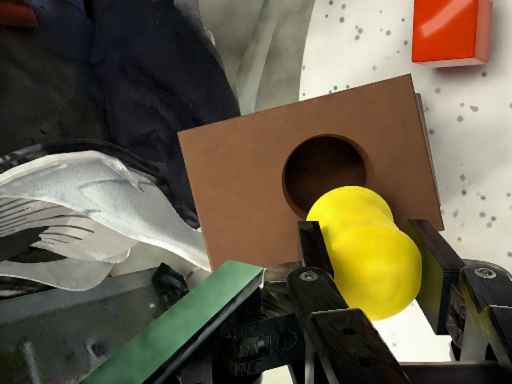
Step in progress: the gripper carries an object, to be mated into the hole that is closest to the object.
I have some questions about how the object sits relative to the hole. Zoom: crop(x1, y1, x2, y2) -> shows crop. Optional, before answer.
crop(222, 94, 512, 384)
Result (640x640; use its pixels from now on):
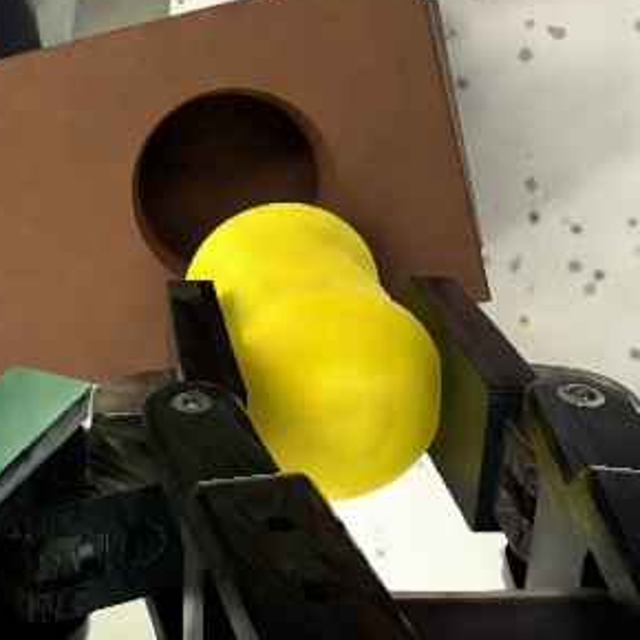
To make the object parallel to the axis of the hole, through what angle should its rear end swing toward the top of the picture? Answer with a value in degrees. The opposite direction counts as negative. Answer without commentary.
12
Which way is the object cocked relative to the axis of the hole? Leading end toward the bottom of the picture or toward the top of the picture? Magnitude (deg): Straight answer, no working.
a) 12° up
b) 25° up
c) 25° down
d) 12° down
a
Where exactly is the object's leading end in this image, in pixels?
[280, 295]
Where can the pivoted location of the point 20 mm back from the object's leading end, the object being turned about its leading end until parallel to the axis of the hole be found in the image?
[291, 314]
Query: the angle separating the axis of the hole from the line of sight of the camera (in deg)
4
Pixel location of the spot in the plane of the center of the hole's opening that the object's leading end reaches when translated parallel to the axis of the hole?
[277, 290]
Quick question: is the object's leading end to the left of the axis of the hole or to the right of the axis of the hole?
right
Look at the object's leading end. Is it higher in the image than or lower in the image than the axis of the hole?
lower
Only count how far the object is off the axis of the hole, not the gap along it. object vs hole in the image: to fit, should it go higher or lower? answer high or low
high
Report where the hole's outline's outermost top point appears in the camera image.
[235, 87]
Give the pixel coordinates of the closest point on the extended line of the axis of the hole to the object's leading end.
[235, 193]
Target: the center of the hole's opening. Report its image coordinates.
[234, 191]
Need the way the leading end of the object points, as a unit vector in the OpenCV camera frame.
[0.01, -0.29, 0.96]
